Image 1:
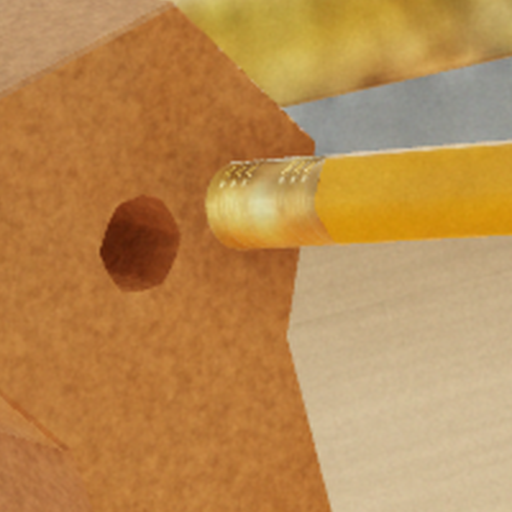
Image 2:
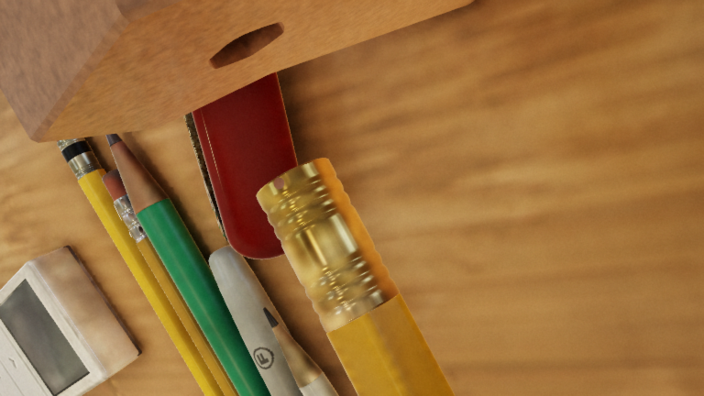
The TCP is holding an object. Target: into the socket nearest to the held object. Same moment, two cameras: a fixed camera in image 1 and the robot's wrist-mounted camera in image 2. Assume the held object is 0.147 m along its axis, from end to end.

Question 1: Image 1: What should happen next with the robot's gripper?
Tilt the object's back end 11° down in the image, pivoting on its leading end. Shift the object 5 mm down in the image and 1 mm farther from the camera. Then push it straight in.
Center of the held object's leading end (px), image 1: (238, 204)
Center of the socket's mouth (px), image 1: (140, 244)
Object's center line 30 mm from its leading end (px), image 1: (495, 187)
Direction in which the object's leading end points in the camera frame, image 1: [-0.69, 0.00, 0.73]
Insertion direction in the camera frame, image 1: [-0.64, -0.18, 0.75]
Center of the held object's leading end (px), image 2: (291, 177)
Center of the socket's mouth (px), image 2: (247, 46)
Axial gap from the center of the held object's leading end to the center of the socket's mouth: 13 mm
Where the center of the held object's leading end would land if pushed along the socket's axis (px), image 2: (219, 46)
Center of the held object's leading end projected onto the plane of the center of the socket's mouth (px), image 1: (142, 183)
